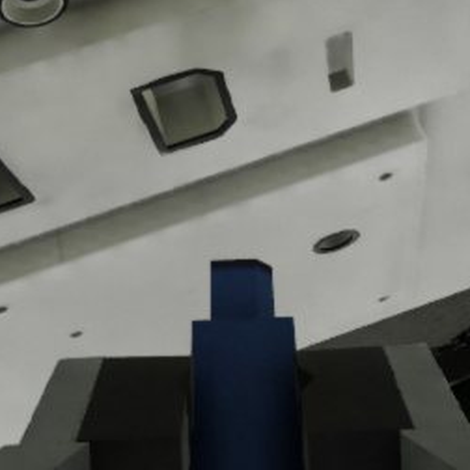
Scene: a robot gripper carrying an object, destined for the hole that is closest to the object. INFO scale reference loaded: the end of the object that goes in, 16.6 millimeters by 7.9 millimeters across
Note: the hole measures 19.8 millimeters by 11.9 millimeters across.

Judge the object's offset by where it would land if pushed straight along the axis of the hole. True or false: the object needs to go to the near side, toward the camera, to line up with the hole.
False

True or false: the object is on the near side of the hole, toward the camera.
True

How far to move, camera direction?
4.5 mm away from the camera.

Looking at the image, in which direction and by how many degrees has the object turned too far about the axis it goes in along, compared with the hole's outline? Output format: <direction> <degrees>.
clockwise 8

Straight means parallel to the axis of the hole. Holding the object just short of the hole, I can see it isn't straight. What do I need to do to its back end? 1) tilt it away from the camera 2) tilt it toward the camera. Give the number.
1

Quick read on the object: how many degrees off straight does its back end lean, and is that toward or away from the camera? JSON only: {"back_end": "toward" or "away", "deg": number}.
{"back_end": "toward", "deg": 10}

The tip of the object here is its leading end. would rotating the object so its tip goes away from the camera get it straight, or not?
no

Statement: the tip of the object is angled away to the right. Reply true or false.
true

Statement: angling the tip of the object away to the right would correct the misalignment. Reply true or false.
false
